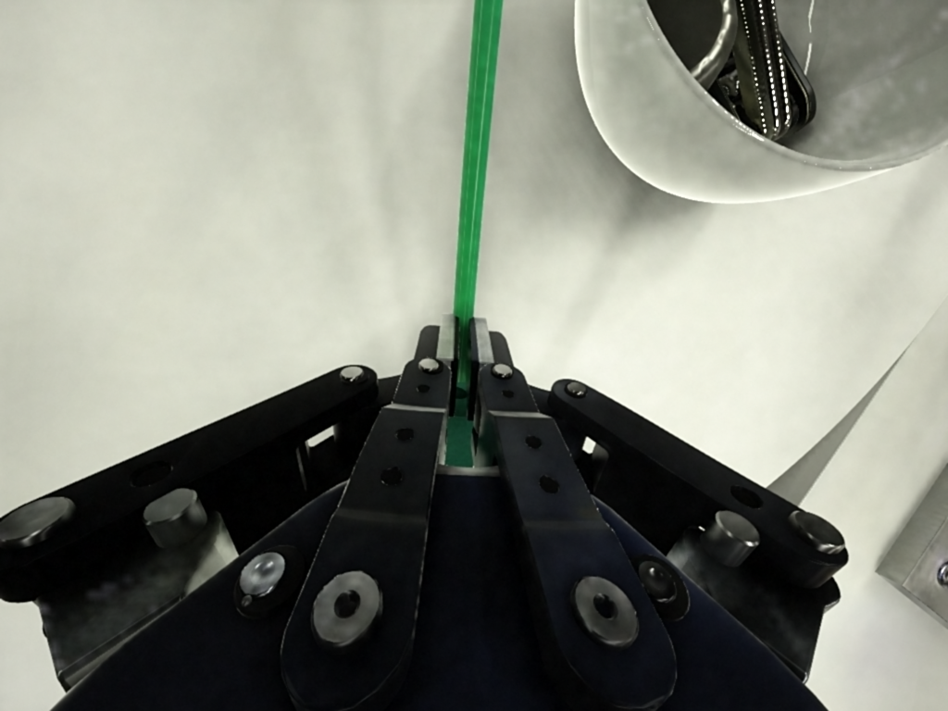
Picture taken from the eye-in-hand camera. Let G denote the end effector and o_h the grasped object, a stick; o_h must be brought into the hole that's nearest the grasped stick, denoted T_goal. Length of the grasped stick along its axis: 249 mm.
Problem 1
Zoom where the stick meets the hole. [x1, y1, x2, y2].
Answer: [420, 310, 520, 410]
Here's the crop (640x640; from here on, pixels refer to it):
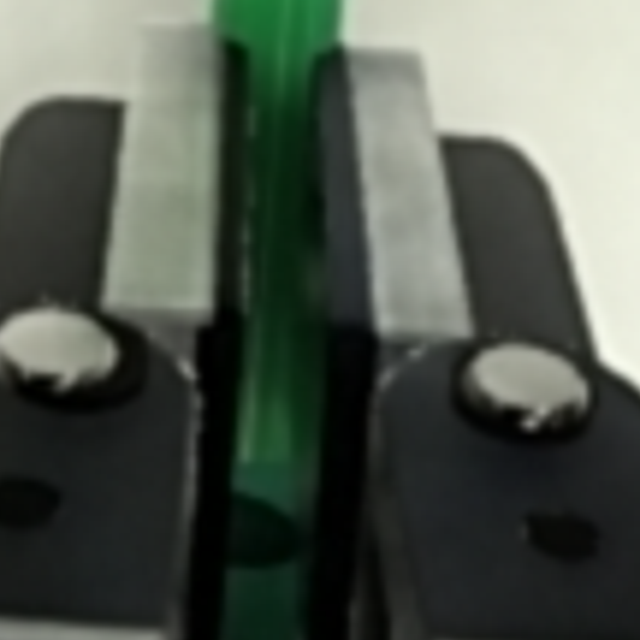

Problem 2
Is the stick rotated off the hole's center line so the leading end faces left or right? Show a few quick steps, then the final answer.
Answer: Leading end at (245, 435)
20 mm back along its center line: (271, 135)
If it were straight, that would be at (314, 146)
The difference has a component of 44.6 px left
At about 16.58 px/mm, that's 44.6 / 16.58 = 2.7 mm
Its back end leans asin(2.7 / 20) = 8° that way, so its leading end points right
Answer: Right

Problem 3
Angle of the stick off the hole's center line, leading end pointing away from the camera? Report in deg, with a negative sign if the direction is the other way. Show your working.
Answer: If it were straight, the stick would be seen about 63° from end-on
It's seen about 65° from end-on
Its back end leans 65 - 63 = 2° away from the camera, so its leading end points toward the camera
Answer: -2

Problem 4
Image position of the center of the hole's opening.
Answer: (226, 526)

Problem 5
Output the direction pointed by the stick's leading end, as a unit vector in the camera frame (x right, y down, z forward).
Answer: [-0.10, 0.93, 0.35]

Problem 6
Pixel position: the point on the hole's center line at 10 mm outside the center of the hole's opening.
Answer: (258, 391)

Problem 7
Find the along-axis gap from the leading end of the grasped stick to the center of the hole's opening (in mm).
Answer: 6.5 mm

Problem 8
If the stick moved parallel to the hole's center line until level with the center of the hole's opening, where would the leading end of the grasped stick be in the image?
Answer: (224, 522)
